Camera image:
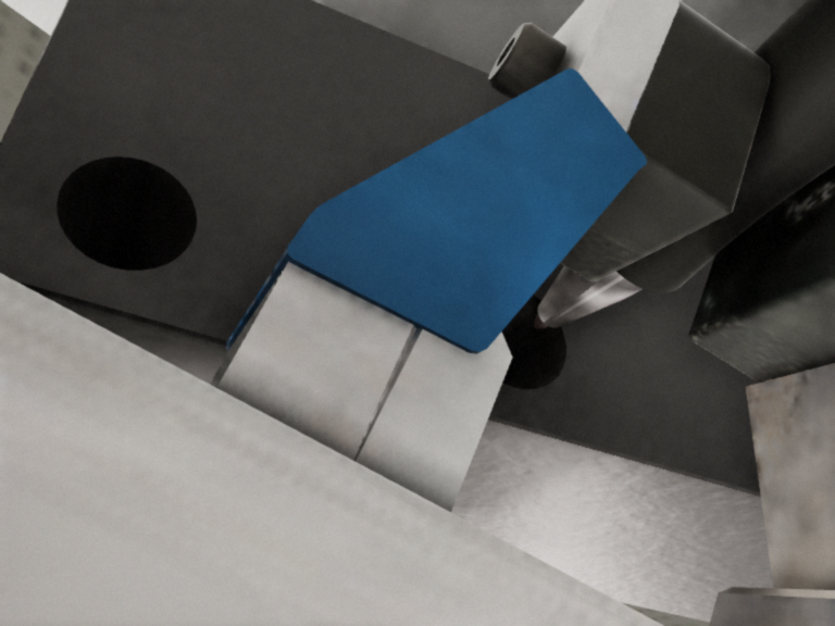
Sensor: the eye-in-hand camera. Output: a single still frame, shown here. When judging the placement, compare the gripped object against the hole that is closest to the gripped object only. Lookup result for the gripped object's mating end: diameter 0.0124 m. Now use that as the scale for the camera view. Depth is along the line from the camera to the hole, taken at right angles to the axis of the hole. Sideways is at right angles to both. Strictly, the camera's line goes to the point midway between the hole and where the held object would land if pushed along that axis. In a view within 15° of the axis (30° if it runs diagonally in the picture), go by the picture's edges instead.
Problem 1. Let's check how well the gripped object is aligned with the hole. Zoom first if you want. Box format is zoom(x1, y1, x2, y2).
zoom(400, 240, 630, 470)
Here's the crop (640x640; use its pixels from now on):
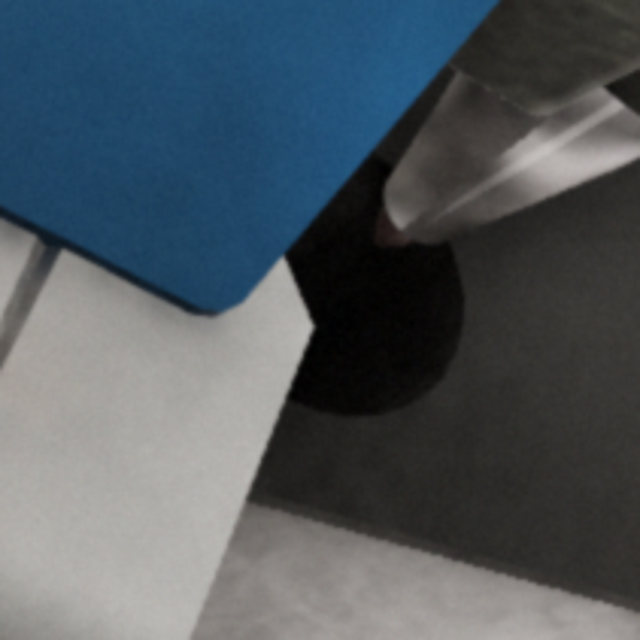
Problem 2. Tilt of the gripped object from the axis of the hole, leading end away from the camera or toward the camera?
toward
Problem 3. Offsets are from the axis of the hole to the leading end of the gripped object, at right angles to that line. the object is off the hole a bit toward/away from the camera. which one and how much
away, 2.9 mm
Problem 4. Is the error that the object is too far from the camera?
Yes
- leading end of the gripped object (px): [379, 241]
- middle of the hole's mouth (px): [324, 266]
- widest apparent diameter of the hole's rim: 325 px
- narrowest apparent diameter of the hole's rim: 246 px
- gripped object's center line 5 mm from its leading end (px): [446, 184]
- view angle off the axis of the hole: 40°
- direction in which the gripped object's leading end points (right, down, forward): [-0.44, 0.47, 0.77]
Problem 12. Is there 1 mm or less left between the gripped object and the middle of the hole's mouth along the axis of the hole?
yes
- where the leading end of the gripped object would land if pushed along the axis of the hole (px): [375, 244]
